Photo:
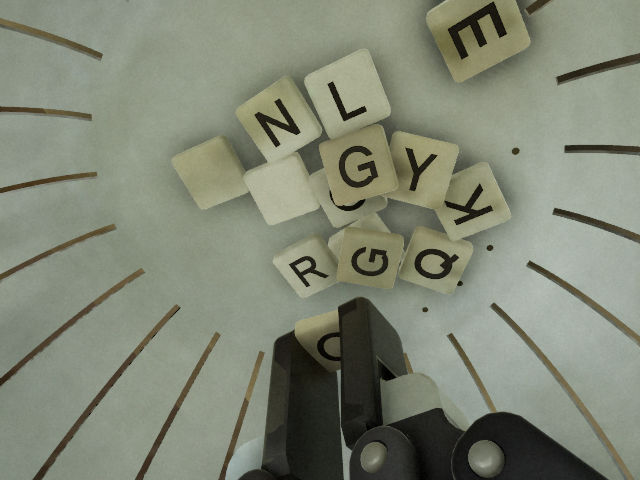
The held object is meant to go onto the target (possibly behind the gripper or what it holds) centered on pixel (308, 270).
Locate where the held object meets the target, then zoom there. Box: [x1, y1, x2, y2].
[260, 190, 490, 420]
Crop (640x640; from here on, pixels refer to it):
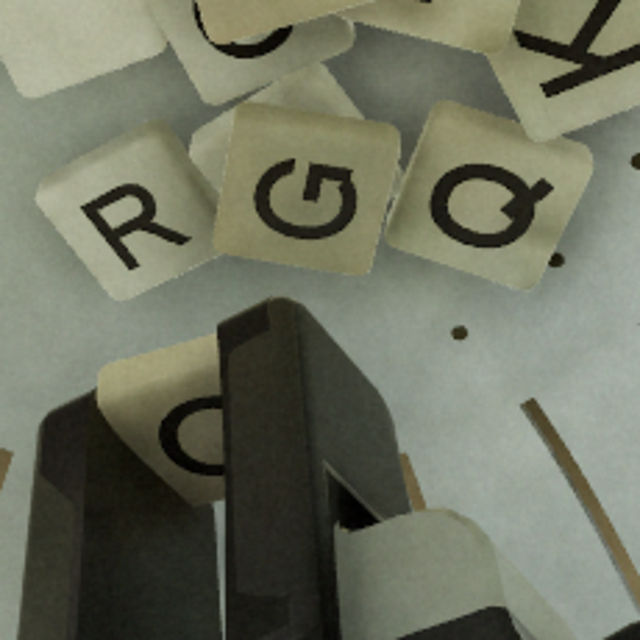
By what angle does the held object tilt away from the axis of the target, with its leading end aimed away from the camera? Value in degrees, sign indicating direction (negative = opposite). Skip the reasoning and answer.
-4.6
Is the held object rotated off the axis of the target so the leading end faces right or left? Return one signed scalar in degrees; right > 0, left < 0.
-7.3
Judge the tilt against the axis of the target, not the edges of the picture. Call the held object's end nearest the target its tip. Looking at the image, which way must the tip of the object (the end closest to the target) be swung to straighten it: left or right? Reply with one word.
right
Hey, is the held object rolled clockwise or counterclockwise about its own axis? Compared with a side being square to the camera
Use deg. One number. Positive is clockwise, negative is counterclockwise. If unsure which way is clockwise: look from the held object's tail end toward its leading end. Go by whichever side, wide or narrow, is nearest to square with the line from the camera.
-18.8
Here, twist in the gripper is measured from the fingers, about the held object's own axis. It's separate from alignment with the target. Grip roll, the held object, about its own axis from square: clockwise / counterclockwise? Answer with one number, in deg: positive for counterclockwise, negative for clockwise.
-12.7
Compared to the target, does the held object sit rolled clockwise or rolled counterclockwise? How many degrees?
clockwise, 12.1°
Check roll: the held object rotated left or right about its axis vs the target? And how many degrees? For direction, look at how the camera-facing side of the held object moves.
right, 12.1°
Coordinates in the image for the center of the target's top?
(135, 223)
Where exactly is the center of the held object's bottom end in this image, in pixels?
(216, 402)
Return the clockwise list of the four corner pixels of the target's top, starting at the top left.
(28, 198), (156, 130), (242, 248), (116, 308)
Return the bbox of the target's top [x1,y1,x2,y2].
[28, 130, 242, 308]
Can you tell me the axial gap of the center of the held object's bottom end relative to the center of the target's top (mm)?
29 mm
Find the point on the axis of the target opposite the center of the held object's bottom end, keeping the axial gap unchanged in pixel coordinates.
(94, 379)
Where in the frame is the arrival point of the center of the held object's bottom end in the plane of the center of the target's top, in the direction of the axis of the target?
(236, 241)
